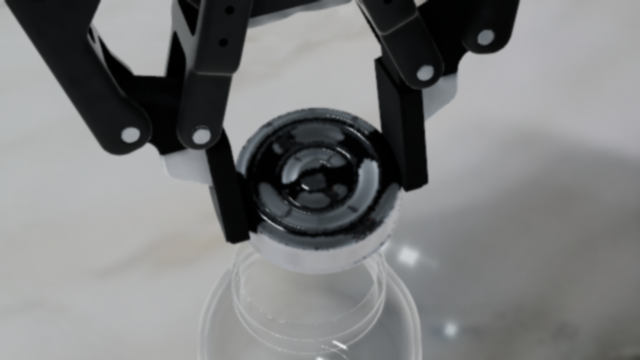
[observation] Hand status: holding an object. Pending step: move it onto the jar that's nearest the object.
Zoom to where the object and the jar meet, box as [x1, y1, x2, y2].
[140, 10, 490, 360]
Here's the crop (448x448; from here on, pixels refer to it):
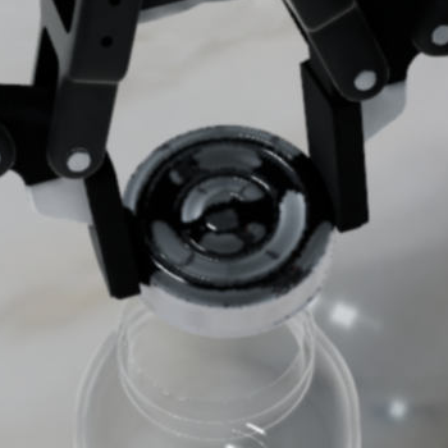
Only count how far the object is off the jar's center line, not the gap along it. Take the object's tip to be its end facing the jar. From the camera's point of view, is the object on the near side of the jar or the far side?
The far side.
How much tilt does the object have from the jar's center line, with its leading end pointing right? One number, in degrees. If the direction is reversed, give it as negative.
1
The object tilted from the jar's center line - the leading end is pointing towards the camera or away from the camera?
away
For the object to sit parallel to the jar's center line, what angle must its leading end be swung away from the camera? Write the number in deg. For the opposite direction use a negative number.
-9
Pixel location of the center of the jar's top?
(215, 324)
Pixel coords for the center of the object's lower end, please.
(227, 241)
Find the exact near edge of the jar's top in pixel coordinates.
(215, 408)
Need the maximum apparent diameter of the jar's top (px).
195 px
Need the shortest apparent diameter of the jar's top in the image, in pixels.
157 px
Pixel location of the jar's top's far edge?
(214, 247)
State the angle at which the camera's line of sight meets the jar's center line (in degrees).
36°
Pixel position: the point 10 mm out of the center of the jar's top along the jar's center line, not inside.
(215, 299)
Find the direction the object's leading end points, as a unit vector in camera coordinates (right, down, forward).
[0.02, 0.51, 0.86]
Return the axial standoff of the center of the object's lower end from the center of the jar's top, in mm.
11 mm
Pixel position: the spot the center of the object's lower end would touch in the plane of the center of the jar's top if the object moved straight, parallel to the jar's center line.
(227, 268)
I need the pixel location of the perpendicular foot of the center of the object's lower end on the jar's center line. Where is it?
(215, 296)
